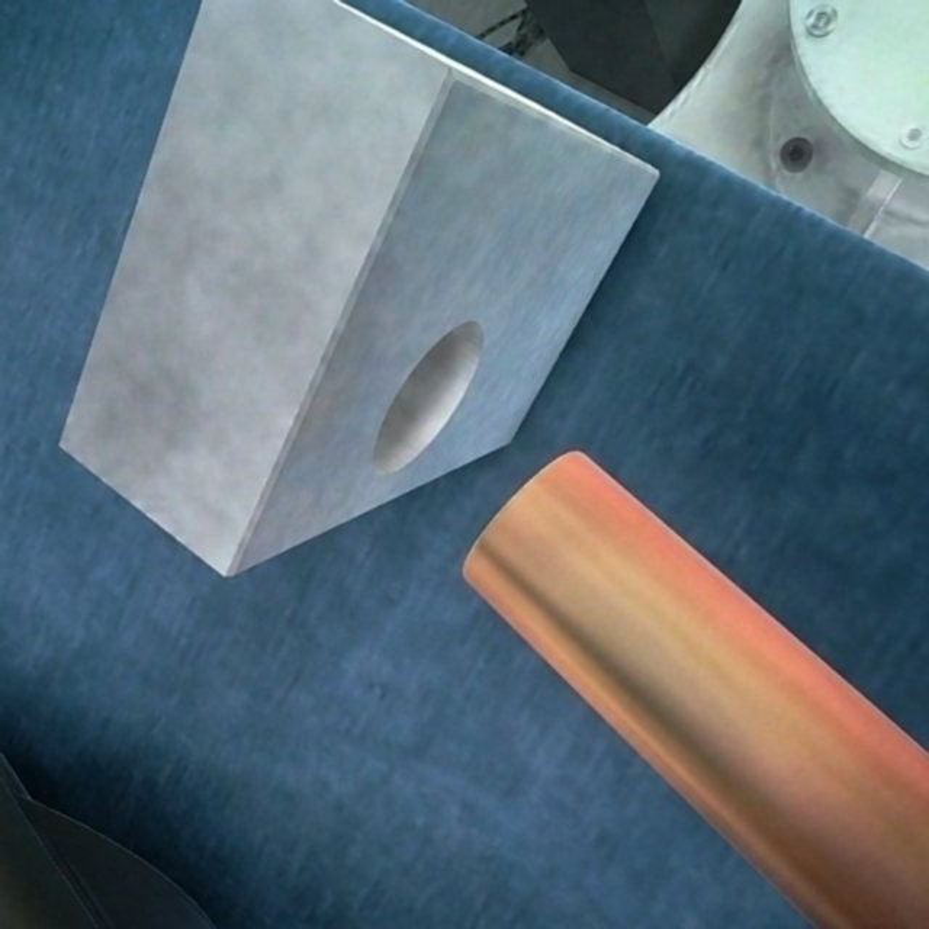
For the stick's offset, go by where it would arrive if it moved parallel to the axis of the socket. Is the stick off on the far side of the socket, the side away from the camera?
Yes
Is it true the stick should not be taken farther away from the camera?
Yes
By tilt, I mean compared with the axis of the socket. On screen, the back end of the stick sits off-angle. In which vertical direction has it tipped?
Down
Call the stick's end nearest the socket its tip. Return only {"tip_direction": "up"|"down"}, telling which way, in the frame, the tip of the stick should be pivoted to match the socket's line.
{"tip_direction": "down"}
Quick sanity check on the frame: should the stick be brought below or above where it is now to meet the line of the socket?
Above
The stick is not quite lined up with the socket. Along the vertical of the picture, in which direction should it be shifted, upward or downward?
Upward
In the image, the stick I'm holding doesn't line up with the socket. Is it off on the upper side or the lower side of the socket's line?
lower
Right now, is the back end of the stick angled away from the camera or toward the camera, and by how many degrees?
Toward the camera, 2.2 degrees
